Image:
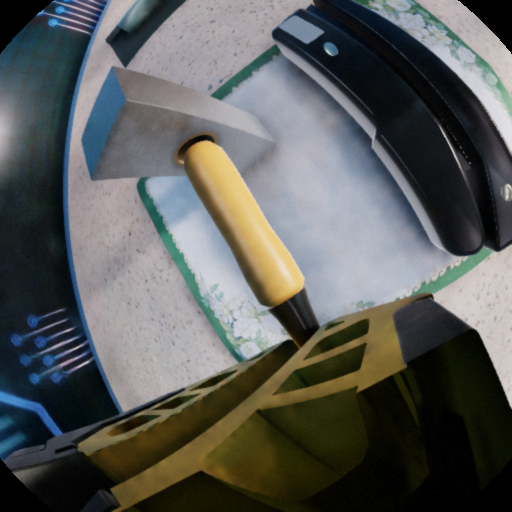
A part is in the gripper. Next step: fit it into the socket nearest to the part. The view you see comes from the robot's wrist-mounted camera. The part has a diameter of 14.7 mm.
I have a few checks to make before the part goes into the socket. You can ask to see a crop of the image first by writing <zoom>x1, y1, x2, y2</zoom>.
<zoom>120, 120, 310, 310</zoom>
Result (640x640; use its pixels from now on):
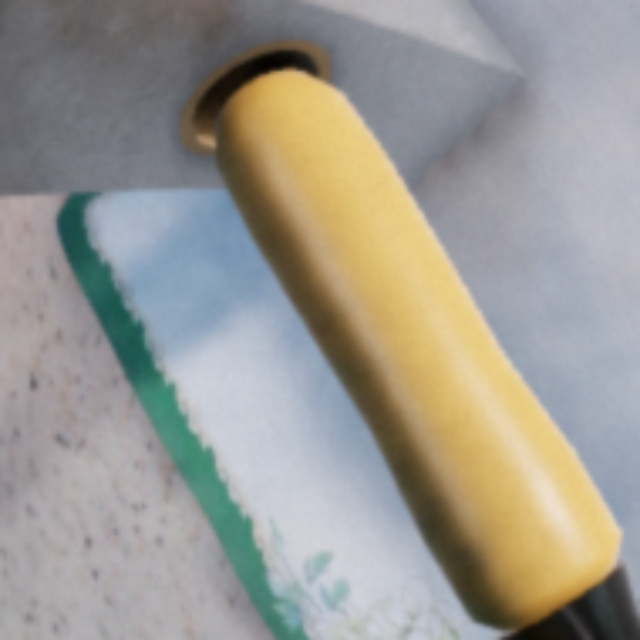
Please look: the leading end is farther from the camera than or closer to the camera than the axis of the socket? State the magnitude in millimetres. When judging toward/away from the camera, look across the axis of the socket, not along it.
6.8 mm closer
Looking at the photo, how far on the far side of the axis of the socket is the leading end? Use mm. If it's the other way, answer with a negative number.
-6.8
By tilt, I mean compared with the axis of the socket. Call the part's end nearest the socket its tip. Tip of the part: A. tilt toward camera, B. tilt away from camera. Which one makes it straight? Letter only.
A
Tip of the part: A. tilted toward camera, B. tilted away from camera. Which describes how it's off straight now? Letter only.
B
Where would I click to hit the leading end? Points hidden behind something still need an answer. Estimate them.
(262, 104)
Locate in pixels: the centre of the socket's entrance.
(256, 100)
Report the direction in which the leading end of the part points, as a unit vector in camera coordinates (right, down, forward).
[-0.51, -0.85, 0.11]
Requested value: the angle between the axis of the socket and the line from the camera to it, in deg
56
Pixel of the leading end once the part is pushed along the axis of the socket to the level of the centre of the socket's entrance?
(241, 69)
